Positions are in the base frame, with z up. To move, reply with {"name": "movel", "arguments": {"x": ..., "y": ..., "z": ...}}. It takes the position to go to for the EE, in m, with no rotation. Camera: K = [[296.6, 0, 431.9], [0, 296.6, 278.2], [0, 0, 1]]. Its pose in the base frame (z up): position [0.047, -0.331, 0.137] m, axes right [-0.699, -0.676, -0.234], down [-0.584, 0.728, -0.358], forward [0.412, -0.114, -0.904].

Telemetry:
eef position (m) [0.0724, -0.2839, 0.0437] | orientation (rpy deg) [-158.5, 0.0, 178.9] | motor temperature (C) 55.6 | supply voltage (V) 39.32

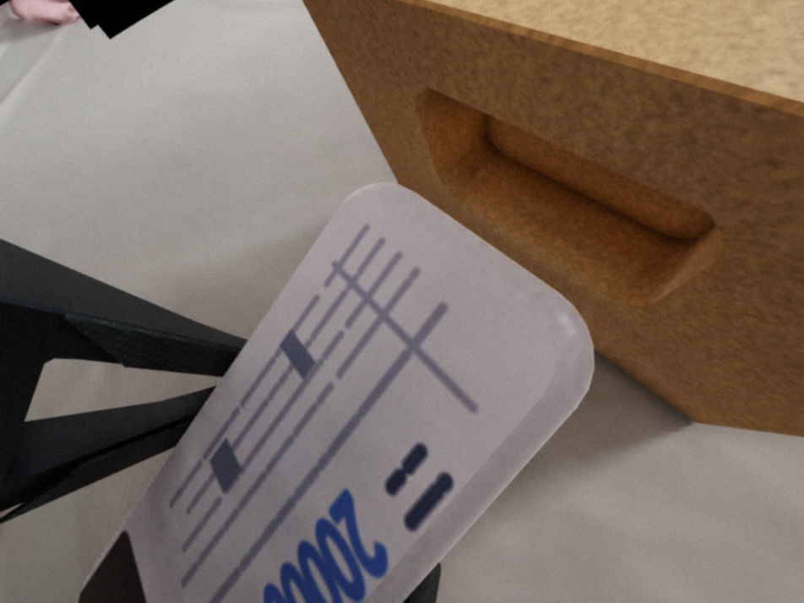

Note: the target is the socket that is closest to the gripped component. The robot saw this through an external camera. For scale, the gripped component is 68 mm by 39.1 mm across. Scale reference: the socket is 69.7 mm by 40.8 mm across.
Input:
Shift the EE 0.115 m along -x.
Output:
{"name": "movel", "arguments": {"x": -0.0426, "y": -0.2839, "z": 0.0437}}
